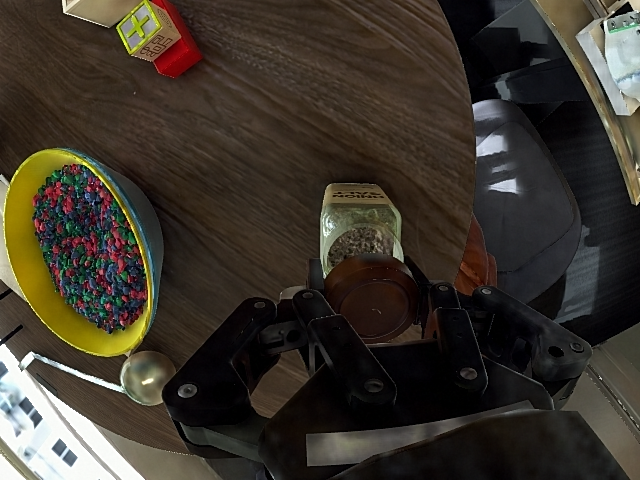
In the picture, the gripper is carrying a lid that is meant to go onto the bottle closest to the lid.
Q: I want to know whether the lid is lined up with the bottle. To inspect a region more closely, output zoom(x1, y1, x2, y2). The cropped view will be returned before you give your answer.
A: zoom(220, 160, 440, 380)
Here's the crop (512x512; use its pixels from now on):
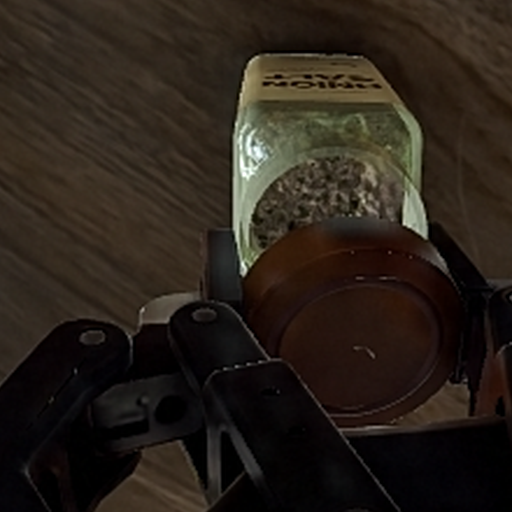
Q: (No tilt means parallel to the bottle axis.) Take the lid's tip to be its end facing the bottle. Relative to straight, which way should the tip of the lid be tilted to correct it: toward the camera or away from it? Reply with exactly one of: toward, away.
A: away
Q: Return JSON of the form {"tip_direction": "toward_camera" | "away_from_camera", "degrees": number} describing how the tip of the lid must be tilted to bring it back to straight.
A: {"tip_direction": "away_from_camera", "degrees": 8}
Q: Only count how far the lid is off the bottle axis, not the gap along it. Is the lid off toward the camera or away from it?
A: away
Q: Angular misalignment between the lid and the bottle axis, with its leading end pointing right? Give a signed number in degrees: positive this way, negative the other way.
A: -4
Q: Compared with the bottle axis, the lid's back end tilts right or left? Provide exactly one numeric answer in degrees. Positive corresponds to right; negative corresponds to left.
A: 4
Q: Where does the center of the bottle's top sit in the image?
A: (334,238)
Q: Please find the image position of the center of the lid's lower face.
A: (345,313)
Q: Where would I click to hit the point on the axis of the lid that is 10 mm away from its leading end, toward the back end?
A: (354,343)
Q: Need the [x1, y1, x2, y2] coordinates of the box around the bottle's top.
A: [240, 147, 427, 321]
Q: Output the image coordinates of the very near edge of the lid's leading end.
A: (328,216)
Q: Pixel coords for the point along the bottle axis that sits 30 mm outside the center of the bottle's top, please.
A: (347,308)
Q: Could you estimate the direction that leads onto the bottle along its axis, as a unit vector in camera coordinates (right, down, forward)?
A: [0.05, -0.33, 0.94]
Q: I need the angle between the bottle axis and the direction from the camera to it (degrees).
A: 23
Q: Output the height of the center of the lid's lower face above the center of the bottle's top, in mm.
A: 7.3
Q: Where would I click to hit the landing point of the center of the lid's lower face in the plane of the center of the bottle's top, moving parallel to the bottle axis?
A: (342,296)
